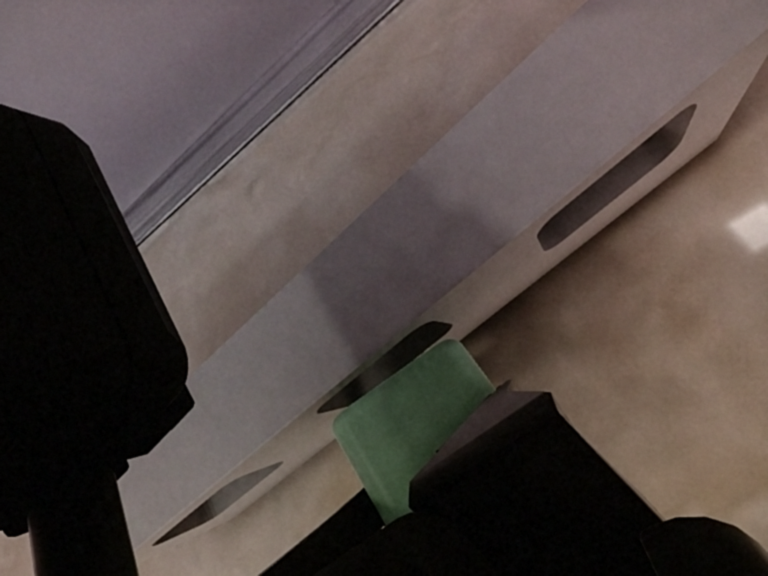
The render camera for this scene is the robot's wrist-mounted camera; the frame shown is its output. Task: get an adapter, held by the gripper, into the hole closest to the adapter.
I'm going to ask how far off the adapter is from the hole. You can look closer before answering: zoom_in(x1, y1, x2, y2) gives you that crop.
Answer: zoom_in(210, 200, 510, 500)
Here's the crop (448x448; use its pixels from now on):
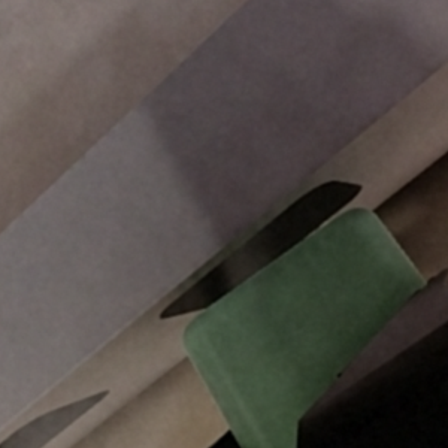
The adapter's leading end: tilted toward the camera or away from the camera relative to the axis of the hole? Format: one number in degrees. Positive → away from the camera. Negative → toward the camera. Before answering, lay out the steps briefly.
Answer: If it were straight, the adapter would be seen about 80° from end-on
It's seen about 80° from end-on
Its rear end leans 80 - 80 = 0°
Answer: 0
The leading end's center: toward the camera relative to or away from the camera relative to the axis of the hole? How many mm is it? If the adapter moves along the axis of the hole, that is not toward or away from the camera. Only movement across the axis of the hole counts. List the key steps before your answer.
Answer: Leading end at (278, 271), hole at (264, 250)
Gap along the axis ≈ 5.9 mm
Pushed straight in, it lands at (261, 245)
Its miss has a component of 6.2 px toward the camera
Scale that way ≈ 1.09 px/mm
Offset = 6.2 / 1.09 = 5.7 mm
Answer: toward, 5.7 mm
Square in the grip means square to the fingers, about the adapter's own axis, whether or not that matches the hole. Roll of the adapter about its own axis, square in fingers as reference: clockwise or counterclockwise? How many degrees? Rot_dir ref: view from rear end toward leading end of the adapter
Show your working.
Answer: Across its leading end, its midline runs from (191, 332) to (364, 210)
Square in the fingers, that would run from (206, 329) to (356, 206)
So it's rolled about 20° clockwise
Answer: clockwise, 20 deg
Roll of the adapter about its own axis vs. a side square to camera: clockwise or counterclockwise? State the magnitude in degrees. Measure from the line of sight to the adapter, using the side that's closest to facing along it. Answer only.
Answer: counterclockwise, 5 deg
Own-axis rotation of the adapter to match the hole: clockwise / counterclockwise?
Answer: counterclockwise
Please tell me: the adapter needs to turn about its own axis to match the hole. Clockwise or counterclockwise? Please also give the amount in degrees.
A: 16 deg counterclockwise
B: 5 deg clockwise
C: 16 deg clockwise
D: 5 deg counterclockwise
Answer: A
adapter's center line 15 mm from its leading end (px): (323, 339)
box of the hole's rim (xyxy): [146, 178, 369, 323]
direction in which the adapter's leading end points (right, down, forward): [-0.54, -0.76, 0.36]
